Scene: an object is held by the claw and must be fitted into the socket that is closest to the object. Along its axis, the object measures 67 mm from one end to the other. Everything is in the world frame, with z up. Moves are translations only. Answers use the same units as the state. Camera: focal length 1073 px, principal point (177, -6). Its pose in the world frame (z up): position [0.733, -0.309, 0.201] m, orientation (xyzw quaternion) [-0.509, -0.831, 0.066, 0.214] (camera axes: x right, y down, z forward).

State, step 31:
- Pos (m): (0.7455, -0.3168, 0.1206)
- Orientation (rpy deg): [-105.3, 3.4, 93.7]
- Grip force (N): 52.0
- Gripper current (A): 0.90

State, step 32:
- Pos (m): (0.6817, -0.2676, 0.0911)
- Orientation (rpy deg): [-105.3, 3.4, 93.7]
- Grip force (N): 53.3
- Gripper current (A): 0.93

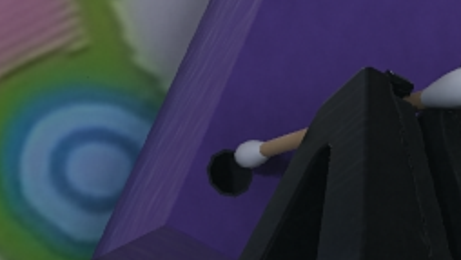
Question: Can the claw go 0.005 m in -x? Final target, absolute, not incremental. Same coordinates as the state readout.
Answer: (0.6767, -0.2676, 0.0911)
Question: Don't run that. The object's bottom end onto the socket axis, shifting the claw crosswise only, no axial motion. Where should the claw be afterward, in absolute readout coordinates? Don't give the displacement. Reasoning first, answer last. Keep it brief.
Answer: Now at (0.6817, -0.2676, 0.0911)
Move by (0.0024, -0.0002, 0.0000)
x: 0.6817 + 0.0024 = 0.6841
y: -0.2676 - 0.0002 = -0.2678
z: 0.0911 + 0.0000 = 0.0911
So: (0.6841, -0.2678, 0.0911)
